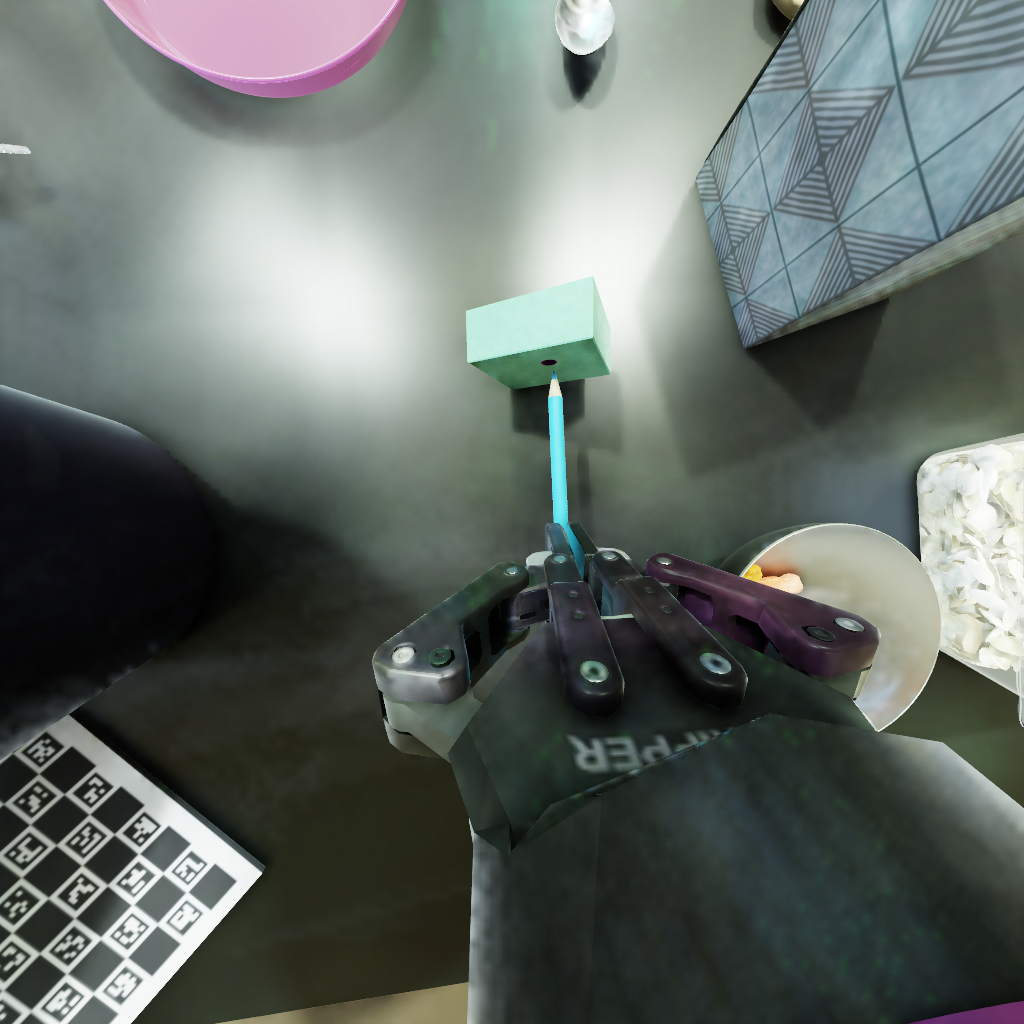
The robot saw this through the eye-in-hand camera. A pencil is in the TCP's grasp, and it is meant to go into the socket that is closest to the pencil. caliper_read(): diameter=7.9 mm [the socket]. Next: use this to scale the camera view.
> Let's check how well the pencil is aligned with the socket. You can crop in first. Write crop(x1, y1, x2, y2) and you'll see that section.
crop(500, 350, 600, 450)
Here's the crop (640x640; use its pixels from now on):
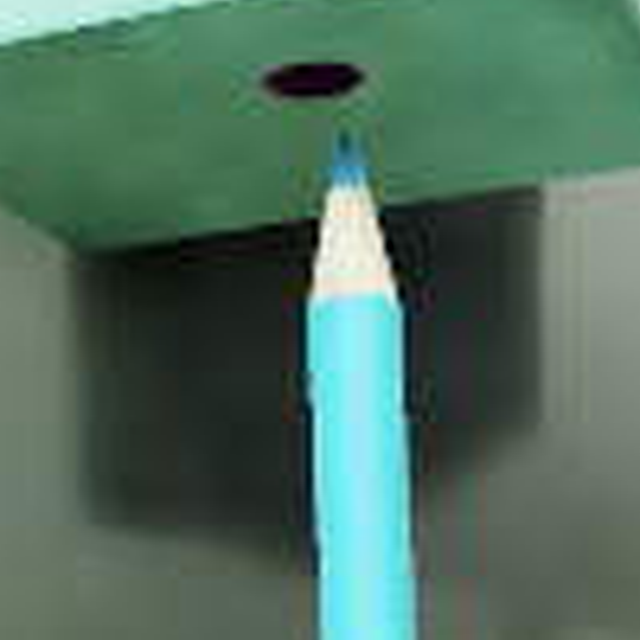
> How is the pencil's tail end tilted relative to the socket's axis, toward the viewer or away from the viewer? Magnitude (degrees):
Toward, 5°
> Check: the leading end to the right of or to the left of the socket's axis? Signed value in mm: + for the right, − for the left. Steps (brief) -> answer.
Leading end at (345, 131), socket at (313, 80)
Gap along the axis ≈ 4.1 mm
Pushed straight in, it lands at (344, 78)
Its miss has a component of 31.2 px to the right
Scale that way ≈ 12.52 px/mm
Offset = 31.2 / 12.52 = 2.5 mm
Final answer: +2.5
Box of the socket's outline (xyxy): [264, 62, 362, 98]
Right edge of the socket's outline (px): (362, 77)
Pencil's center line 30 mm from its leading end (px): (362, 500)
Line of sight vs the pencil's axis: 66°
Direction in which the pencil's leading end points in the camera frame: [-0.04, -1.00, 0.02]
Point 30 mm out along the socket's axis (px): (318, 458)
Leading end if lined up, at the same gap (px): (314, 133)
